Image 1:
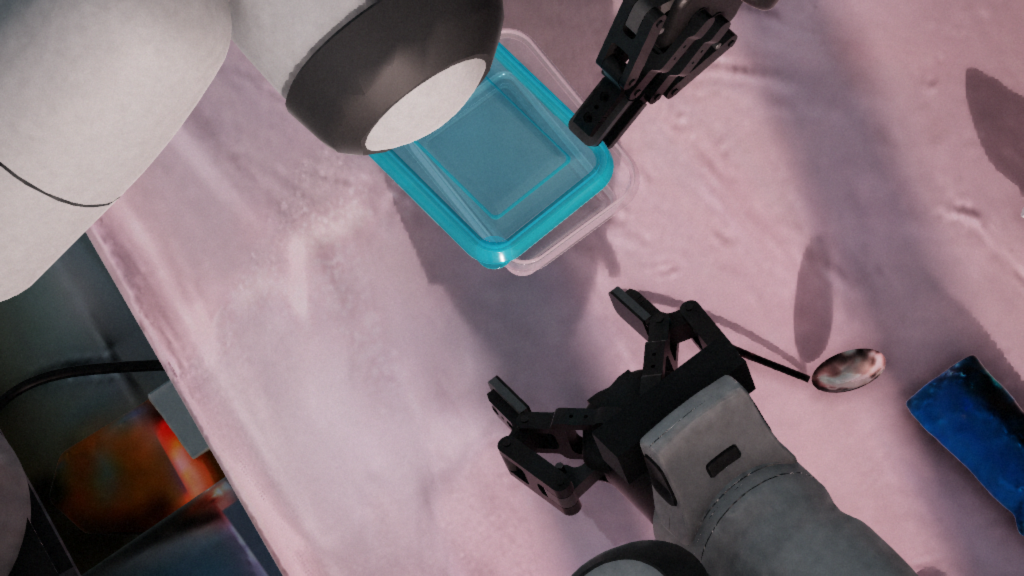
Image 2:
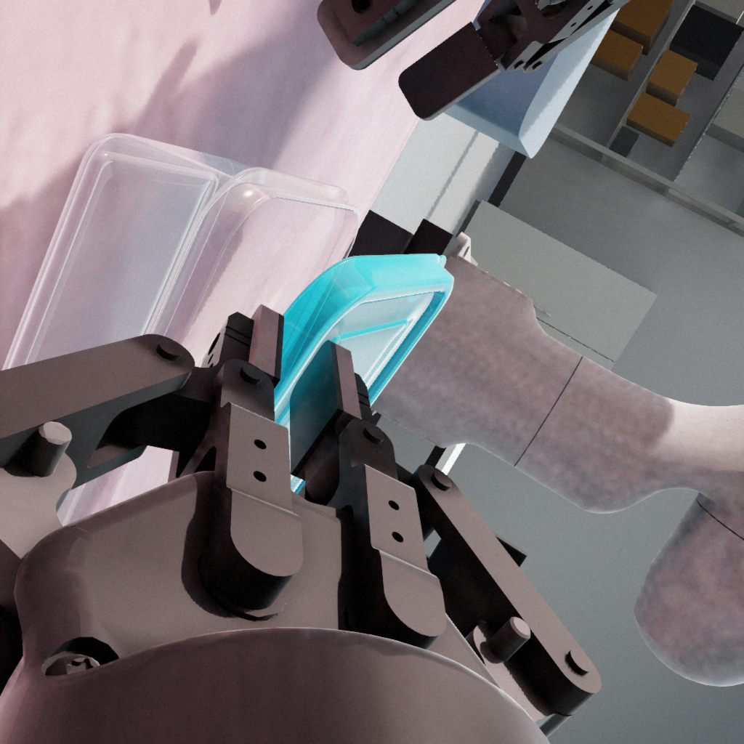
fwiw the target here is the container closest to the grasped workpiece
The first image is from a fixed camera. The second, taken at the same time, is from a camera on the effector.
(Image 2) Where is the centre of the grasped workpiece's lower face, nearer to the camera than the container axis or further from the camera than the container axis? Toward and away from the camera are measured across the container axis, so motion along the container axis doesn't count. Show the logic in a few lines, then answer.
Image 2: leading end at [287, 419], container at [234, 382]
Image 1: leading end at [479, 143], container at [515, 144]
Let g be the gap along the axis, d the offset away from image 2's camera, and s the offset downward in image 2
s ≈ 0.9 mm
In image 2 it looks 22.6 mm out along the axis: 0.95 g + 0.32 d = 22.6
In image 1 it looks -22.0 mm across the axis (right is positive): -0.94 d - 0.33 s = -22.0
Solving: g = 16.0 mm, d = 23.1 mm
Final answer: further
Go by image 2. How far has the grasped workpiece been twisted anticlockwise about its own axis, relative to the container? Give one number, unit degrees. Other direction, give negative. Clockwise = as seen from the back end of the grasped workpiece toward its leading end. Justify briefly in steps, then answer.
Across its leading end, its midline runs from [195, 555] to [399, 254]
Matched to the container, that would run from [186, 559] to [405, 254]
So it's rolled about 4° anticlockwise
Final answer: 4
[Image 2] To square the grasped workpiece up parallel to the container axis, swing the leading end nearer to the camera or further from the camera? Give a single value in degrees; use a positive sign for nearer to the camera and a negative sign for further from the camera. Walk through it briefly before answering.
If it were straight, the grasped workpiece would be seen about 76° from end-on
It's seen about 75° from end-on
Its back end leans 76 - 75 = 1° nearer to the camera, so its leading end points further from the camera
Final answer: 1
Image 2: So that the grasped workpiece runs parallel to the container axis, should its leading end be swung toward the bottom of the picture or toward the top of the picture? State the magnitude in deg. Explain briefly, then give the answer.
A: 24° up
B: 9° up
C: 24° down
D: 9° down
Leading end at [287, 419]
10 mm back along its center line: [307, 438]
If it were straight, that would be at [310, 434]
The difference has a component of 4.6 px toward the bottom of the picture
At about 2.84 px/mm, that's 4.6 / 2.84 = 1.6 mm
Its back end leans asin(1.6 / 10) = 9° that way, so its leading end points toward the top of the picture
Final answer: D
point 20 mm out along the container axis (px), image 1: [516, 133]
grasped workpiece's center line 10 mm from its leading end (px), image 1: [479, 134]
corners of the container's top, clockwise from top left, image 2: [250, 184], [372, 208], [225, 499], [61, 602]
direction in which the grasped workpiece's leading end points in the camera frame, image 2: [-0.74, -0.64, 0.23]
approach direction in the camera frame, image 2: [-0.84, -0.51, 0.19]
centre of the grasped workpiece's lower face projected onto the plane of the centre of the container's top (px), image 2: [250, 396]
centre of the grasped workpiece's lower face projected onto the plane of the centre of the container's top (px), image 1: [478, 152]
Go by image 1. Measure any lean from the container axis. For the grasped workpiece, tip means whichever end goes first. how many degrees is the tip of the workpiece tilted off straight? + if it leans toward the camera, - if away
+9°
